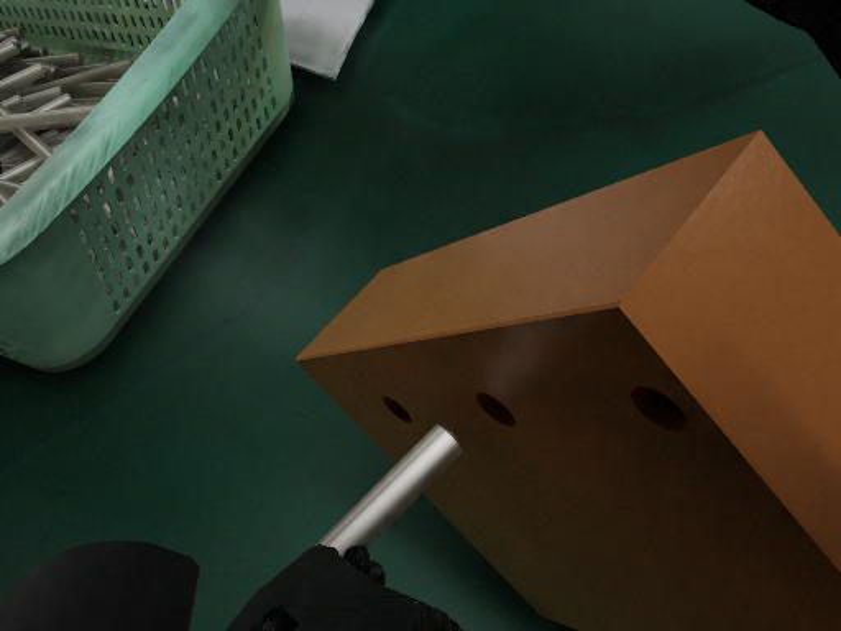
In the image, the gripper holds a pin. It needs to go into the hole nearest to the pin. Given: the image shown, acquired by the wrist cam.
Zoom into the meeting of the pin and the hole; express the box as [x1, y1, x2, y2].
[280, 300, 580, 600]
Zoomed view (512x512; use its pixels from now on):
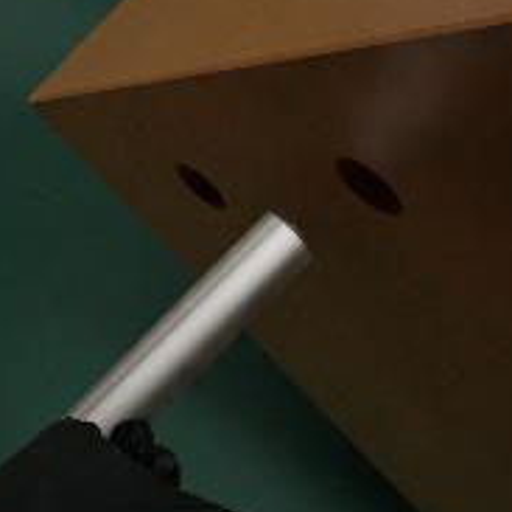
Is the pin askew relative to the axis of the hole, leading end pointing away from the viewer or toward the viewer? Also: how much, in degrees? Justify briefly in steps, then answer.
If it were straight, the pin would be seen about 73° from end-on
It's seen about 83° from end-on
Its rear end leans 83 - 73 = 10° away from the viewer, so its leading end points toward the viewer
So: Toward, 10 degrees
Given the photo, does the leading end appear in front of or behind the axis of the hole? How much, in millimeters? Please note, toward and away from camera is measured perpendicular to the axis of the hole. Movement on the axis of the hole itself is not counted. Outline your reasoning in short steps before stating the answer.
Leading end at [294, 230], hole at [368, 186]
Gap along the axis ≈ 6.8 mm
Pushed straight in, it lands at [338, 179]
Its miss has a component of 14.0 px away from the viewer
Scale that way ≈ 3.5 px/mm
Offset = 14.0 / 3.5 = 4.0 mm
So: Behind, 4.0 mm
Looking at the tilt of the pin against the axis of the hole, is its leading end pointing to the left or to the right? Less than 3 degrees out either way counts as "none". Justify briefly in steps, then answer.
Leading end at [294, 230]
20 mm back along its center line: [144, 382]
If it were straight, that would be at [158, 392]
The difference has a component of 17.4 px to the left
At about 10.93 px/mm, that's 17.4 / 10.93 = 1.6 mm
Its rear end leans asin(1.6 / 20) = 5° that way, so its leading end points to the right
So: Right
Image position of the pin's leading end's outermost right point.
[317, 253]
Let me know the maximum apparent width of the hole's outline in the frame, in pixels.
84 px
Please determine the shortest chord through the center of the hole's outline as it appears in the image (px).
29 px
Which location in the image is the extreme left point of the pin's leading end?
[271, 207]
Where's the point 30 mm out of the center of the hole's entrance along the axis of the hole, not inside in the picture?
[162, 434]
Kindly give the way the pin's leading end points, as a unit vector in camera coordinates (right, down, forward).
[0.71, -0.68, 0.19]
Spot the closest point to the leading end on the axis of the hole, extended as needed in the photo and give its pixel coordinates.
[324, 239]
